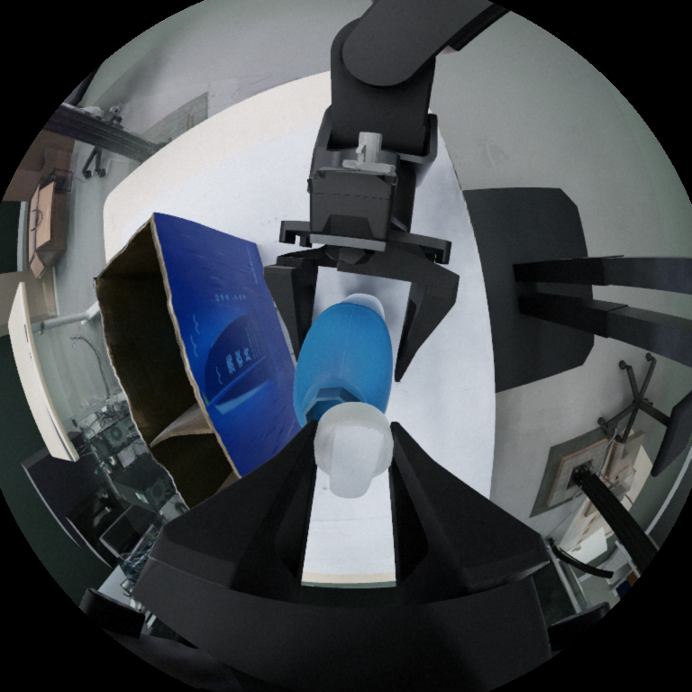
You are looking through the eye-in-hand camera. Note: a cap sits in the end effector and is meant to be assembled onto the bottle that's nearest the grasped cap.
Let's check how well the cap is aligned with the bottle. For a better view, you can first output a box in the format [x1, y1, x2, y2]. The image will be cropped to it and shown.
[260, 350, 440, 530]
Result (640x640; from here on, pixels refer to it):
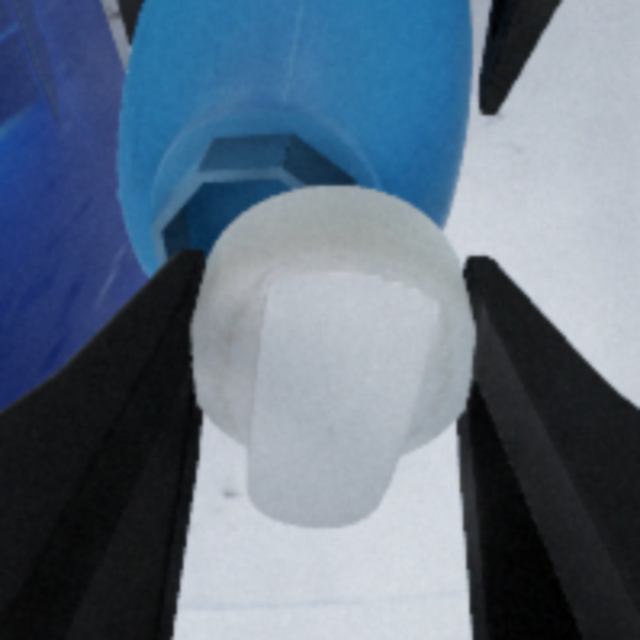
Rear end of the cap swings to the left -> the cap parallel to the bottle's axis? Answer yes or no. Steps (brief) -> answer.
Leading end at [333, 296]
20 mm back along its center line: [331, 408]
If it were straight, that would be at [315, 398]
The difference has a component of 17.9 px to the right
At about 9.78 px/mm, that's 17.9 / 9.78 = 1.8 mm
Its rear end leans asin(1.8 / 20) = 5° that way, so its leading end points to the left
Answer: yes
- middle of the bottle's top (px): [254, 260]
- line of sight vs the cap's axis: 37 deg
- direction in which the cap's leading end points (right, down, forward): [0.03, -0.30, 0.95]
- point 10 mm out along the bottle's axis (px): [239, 303]
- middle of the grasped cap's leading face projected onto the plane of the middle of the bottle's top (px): [334, 285]
